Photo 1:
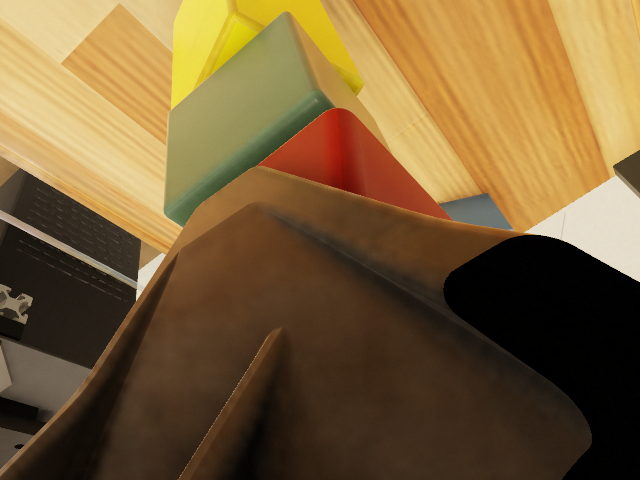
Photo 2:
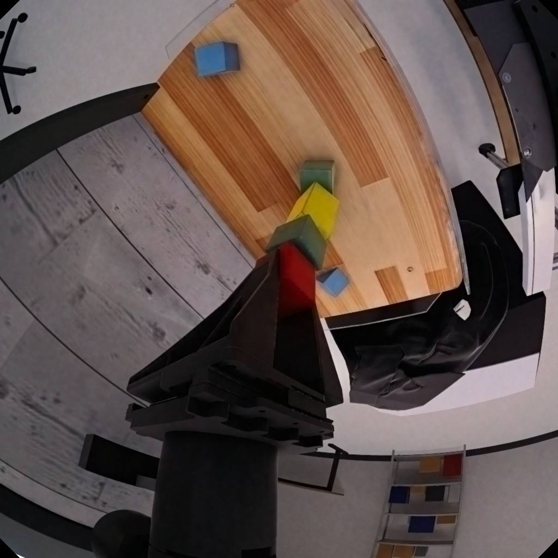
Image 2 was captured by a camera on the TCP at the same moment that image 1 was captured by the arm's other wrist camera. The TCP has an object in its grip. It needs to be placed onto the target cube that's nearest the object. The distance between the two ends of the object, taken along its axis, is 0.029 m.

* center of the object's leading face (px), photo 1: [327, 227]
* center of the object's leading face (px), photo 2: [286, 265]
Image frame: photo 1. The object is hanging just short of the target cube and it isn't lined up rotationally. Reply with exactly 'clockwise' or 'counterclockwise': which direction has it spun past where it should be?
counterclockwise
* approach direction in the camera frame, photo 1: [-0.19, -0.69, 0.69]
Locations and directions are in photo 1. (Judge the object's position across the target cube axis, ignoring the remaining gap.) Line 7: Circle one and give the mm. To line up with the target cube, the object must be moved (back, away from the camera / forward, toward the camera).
Back, away from the camera, 1 mm
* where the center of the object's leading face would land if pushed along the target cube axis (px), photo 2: [287, 260]
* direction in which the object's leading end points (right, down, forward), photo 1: [-0.01, -0.69, 0.72]
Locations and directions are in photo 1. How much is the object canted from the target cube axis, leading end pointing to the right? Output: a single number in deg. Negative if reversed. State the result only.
10
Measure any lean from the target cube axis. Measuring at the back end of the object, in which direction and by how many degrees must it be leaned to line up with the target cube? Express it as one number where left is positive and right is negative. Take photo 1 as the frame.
-10°
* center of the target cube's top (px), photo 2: [292, 260]
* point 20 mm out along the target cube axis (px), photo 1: [325, 319]
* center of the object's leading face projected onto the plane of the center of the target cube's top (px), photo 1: [321, 205]
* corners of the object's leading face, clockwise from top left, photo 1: [183, 221], [340, 95], [467, 233], [319, 315]
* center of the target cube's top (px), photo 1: [300, 214]
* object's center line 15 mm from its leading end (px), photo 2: [283, 282]
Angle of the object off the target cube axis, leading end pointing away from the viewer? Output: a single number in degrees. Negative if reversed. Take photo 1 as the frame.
3
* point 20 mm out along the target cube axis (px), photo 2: [284, 280]
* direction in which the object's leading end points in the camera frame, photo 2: [0.10, -0.72, 0.69]
